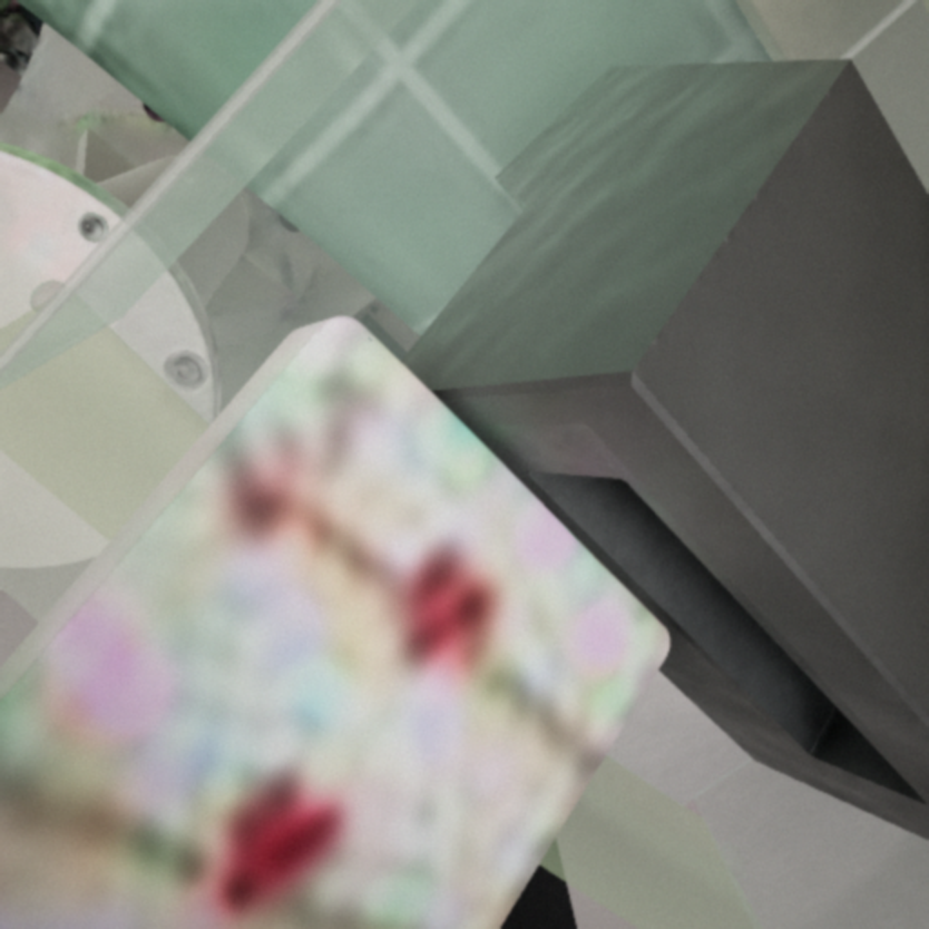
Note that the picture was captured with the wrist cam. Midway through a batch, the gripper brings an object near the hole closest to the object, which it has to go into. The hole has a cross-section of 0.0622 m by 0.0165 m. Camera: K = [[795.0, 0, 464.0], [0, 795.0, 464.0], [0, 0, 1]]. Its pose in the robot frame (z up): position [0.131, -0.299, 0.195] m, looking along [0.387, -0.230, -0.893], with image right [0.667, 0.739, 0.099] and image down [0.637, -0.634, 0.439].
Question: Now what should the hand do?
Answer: Move the object 31.7 mm right and 6.0 mm away from the camera. Then push it straight in.

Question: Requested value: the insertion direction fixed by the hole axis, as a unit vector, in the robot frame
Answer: [0.00, 0.85, -0.53]

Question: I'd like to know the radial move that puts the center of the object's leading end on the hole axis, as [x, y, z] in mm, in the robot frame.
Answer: [28.8, 7.7, 12.3]

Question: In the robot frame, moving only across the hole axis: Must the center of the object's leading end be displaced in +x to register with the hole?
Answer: yes

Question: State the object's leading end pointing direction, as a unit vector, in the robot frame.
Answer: [-0.01, 0.86, -0.51]

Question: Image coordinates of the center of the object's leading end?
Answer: (504, 484)

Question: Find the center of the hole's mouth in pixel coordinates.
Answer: (737, 647)

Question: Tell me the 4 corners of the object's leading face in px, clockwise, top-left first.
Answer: (307, 318), (345, 305), (678, 631), (615, 609)

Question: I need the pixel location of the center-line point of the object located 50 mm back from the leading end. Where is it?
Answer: (220, 876)

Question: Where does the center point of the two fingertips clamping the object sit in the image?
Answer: (185, 922)

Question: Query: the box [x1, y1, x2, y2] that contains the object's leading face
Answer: [307, 305, 678, 631]

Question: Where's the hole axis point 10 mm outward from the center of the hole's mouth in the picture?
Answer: (693, 722)

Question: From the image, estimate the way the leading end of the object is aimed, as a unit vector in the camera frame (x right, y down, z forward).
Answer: [0.58, -0.77, 0.25]

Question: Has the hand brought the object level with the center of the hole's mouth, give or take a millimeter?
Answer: yes

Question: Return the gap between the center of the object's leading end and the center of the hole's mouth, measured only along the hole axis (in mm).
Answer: 0.6 mm

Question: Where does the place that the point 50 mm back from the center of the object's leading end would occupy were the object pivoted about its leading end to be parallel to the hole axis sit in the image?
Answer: (219, 880)

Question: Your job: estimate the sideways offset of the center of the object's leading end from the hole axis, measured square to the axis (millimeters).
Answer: 32.2 mm
